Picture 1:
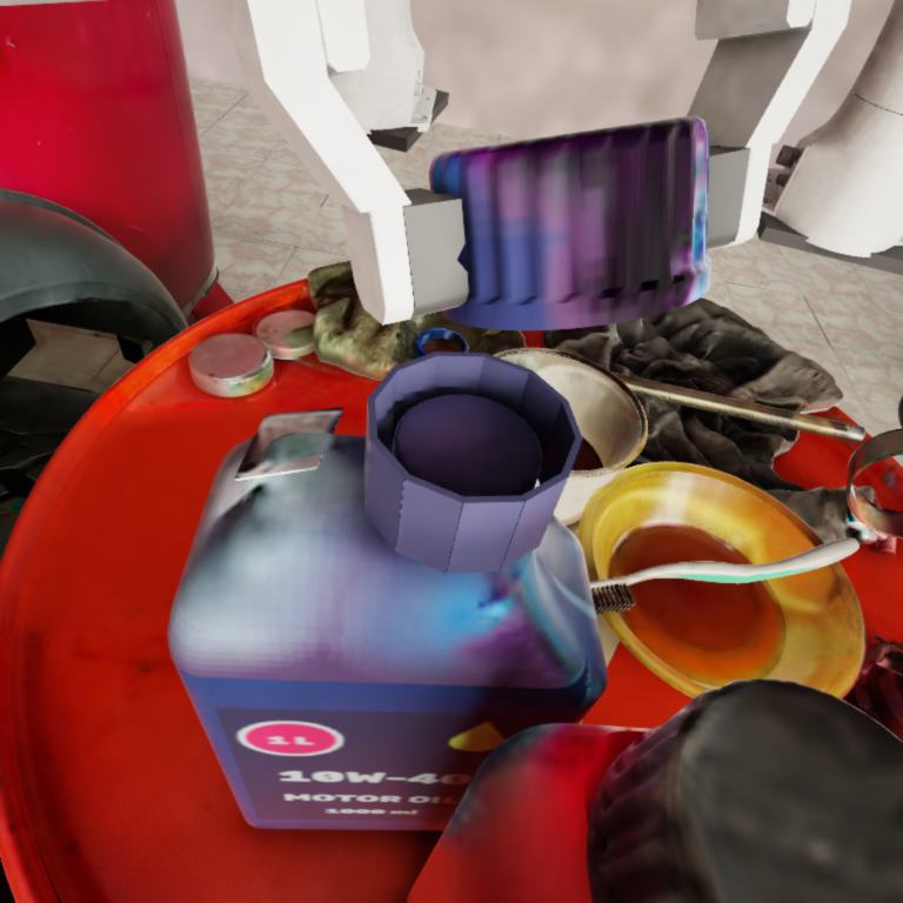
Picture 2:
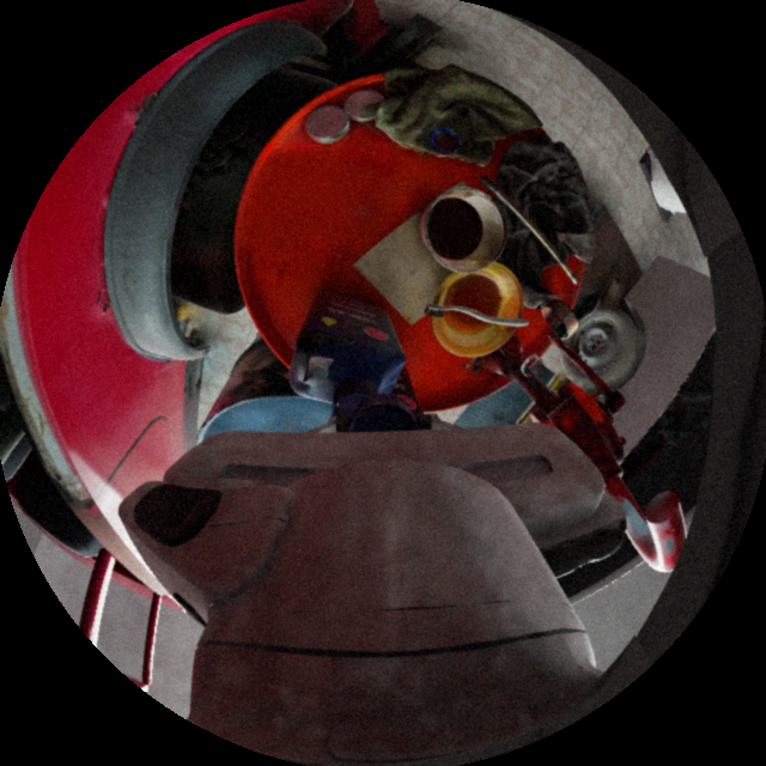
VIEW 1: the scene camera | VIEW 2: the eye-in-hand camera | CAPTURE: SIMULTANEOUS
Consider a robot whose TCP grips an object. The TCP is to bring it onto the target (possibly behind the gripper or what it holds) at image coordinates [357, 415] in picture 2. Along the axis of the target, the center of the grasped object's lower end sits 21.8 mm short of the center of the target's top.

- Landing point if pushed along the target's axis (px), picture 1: [541, 381]
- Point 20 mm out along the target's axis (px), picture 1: [494, 335]
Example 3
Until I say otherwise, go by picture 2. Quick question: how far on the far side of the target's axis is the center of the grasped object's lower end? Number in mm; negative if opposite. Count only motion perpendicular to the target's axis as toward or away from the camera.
-5.8
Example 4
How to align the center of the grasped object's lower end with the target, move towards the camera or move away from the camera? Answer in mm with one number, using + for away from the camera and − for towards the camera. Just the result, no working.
5.8
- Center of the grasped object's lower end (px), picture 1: [569, 292]
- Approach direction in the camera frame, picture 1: [-0.14, 0.68, 0.72]
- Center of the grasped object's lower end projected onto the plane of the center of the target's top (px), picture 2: [380, 406]
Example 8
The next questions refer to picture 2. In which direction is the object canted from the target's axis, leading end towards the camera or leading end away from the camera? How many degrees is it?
25° away
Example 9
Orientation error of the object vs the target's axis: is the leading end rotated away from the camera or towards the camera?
Away
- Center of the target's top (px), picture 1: [475, 418]
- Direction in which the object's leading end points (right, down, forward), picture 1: [0.13, 0.89, 0.44]
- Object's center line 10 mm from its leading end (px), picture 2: [384, 430]
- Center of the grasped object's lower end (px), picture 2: [383, 425]
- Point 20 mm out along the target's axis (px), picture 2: [358, 432]
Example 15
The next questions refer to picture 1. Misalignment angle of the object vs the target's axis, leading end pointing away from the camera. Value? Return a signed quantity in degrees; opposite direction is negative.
-17
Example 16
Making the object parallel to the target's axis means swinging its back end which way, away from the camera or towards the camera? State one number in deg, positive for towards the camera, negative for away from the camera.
17
